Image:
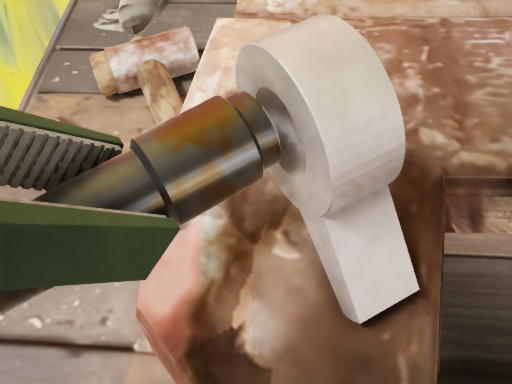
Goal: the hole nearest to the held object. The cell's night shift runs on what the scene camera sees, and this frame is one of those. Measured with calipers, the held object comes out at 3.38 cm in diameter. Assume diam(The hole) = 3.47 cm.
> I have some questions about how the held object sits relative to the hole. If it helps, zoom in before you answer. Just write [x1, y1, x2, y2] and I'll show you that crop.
[120, 0, 410, 290]
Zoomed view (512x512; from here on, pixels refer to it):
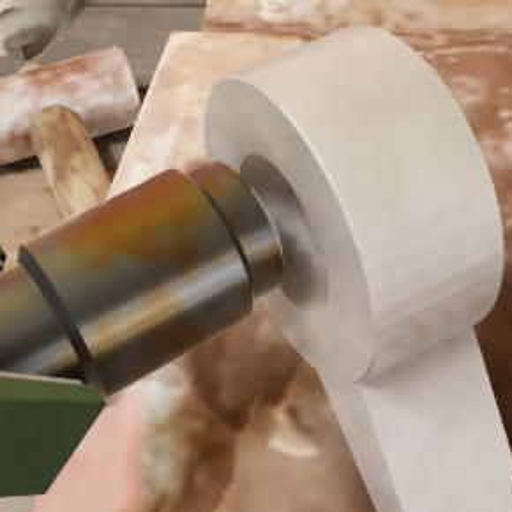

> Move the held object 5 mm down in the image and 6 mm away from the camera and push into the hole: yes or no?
No. That move goes the wrong way. Tilt the held object's tail end 4 degrees up in the image, pivoting on its leading end. Shift the held object 5 mm down in the image and 6 mm towards the camera. Then push it straight in.
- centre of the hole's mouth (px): [281, 236]
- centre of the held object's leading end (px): [252, 220]
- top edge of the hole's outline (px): [246, 155]
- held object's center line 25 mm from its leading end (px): [146, 277]
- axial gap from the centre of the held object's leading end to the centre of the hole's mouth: 2 mm
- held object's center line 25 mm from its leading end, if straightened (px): [142, 269]
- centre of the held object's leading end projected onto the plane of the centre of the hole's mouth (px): [261, 216]
